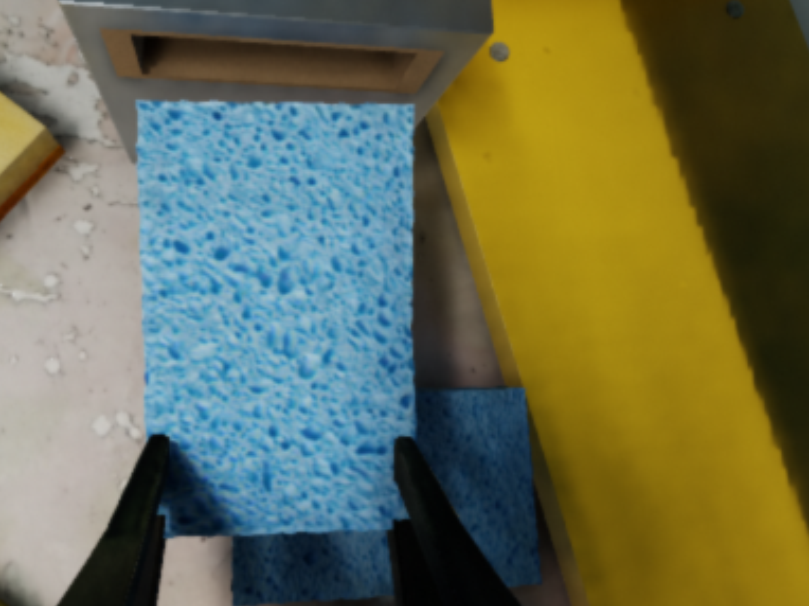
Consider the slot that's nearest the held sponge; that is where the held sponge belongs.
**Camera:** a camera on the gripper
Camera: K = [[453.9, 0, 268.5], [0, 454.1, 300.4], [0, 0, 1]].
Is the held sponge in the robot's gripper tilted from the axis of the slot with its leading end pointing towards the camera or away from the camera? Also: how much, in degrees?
Towards, 9°

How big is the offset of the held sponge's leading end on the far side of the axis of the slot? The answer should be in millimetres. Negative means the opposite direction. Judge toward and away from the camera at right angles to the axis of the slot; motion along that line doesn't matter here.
3.9

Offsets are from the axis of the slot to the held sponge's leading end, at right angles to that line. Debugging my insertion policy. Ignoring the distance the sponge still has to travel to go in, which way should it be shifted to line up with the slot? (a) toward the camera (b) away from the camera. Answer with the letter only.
a

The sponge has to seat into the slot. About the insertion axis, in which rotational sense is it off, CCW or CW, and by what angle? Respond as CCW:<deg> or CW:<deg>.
CCW:4

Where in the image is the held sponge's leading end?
x=275, y=111

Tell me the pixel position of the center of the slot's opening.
x=275, y=64

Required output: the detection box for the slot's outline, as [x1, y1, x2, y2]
[130, 33, 418, 89]

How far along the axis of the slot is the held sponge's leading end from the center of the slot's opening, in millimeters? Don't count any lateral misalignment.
12.0 mm

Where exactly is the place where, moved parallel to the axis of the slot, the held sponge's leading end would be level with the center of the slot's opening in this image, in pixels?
x=274, y=73

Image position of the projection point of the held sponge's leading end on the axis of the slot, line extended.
x=275, y=103

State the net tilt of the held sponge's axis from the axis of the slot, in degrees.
9°
